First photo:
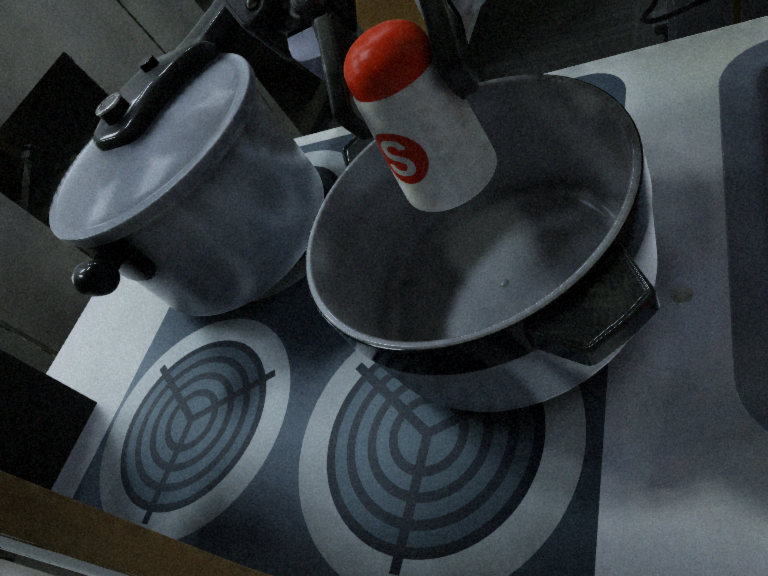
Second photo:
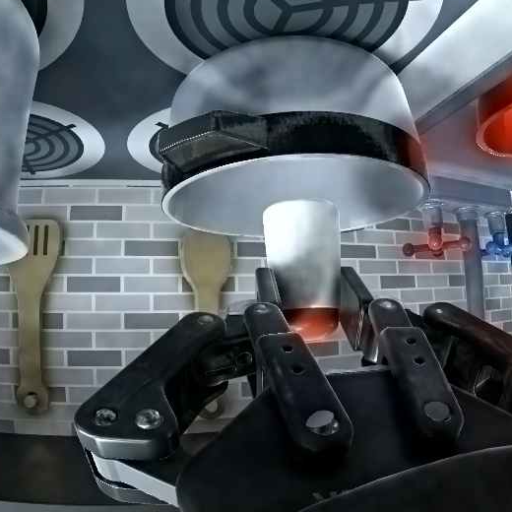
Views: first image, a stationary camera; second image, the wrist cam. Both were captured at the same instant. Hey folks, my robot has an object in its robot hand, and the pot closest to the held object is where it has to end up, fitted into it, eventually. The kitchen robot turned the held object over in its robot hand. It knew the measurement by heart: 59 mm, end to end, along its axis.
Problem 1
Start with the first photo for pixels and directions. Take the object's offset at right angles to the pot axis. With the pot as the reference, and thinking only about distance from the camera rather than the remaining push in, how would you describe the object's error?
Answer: Further from the camera than the target

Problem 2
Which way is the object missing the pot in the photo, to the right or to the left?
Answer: It's missing it to the right.

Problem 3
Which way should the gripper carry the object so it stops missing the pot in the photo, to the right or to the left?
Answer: It should carry it to the left.

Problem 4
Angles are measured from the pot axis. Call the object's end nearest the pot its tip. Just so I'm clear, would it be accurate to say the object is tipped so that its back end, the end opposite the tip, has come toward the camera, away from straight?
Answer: No

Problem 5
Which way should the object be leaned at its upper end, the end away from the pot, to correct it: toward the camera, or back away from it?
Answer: Toward the camera
